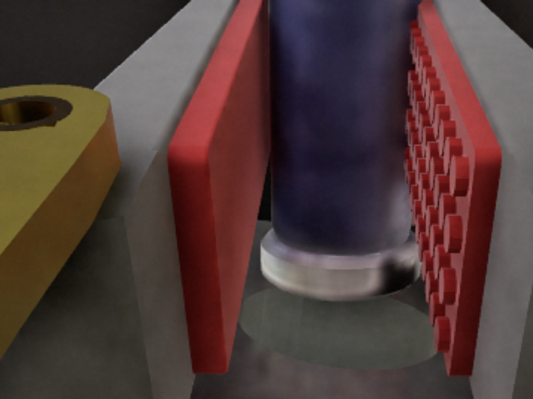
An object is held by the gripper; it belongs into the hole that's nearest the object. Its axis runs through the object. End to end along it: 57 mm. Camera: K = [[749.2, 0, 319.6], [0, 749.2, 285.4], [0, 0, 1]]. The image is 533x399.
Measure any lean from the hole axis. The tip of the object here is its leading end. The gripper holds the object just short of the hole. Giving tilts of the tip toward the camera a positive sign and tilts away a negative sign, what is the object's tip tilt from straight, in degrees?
-3.2°
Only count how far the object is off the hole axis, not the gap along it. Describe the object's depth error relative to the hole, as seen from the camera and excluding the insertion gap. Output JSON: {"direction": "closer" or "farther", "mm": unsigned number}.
{"direction": "farther", "mm": 12.0}
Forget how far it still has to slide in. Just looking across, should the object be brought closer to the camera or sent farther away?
closer
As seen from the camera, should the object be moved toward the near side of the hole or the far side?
near
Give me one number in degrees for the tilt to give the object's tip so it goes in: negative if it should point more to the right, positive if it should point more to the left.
+6.4°
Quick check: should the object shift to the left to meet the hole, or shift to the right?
It should shift to the right.
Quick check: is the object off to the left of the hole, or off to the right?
It's off to the left.
